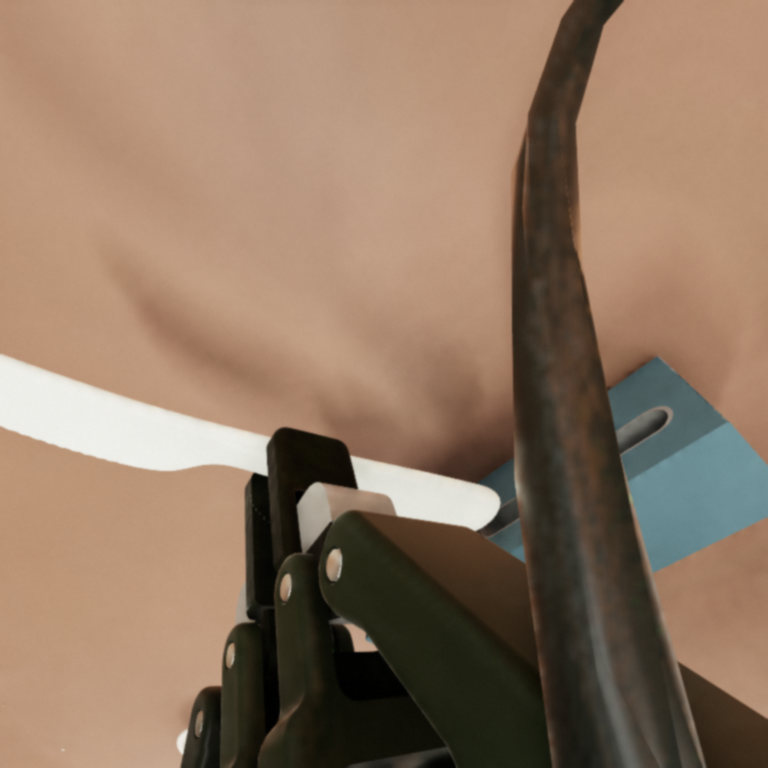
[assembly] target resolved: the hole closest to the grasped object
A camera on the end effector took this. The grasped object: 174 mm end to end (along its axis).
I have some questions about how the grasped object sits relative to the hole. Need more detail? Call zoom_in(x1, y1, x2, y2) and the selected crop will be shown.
zoom_in(350, 370, 600, 620)
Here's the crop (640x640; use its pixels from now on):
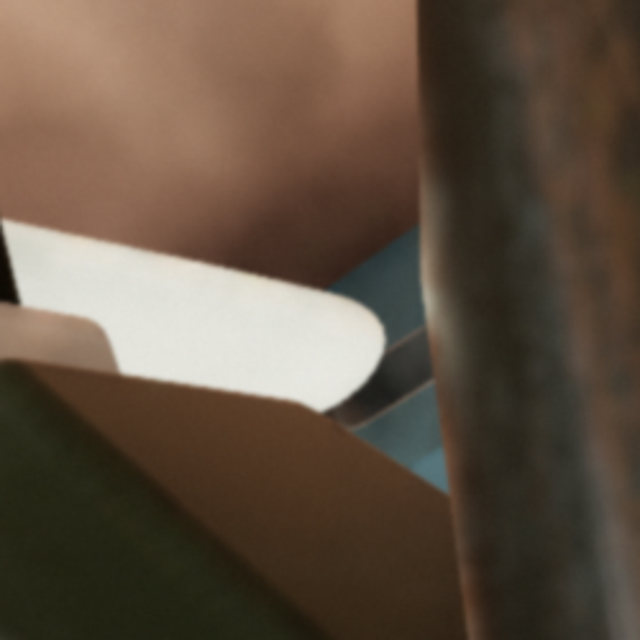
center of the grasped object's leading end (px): (357, 376)
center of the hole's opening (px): (402, 370)
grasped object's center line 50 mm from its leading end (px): (51, 292)
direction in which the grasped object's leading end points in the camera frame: [0.83, 0.33, 0.45]

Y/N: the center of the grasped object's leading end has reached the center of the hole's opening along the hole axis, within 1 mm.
no
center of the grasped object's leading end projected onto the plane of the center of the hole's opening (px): (396, 405)

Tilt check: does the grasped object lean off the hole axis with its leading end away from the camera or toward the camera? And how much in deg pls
away, 8°

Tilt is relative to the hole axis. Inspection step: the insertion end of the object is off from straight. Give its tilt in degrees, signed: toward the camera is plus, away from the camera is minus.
-8°

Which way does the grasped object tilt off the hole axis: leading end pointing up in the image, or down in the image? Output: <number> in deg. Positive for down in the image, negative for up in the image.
-16

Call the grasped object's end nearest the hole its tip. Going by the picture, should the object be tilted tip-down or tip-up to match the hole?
tip-down

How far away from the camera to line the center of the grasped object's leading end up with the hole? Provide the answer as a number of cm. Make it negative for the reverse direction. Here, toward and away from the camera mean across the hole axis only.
+0.32

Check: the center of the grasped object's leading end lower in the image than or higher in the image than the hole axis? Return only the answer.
lower
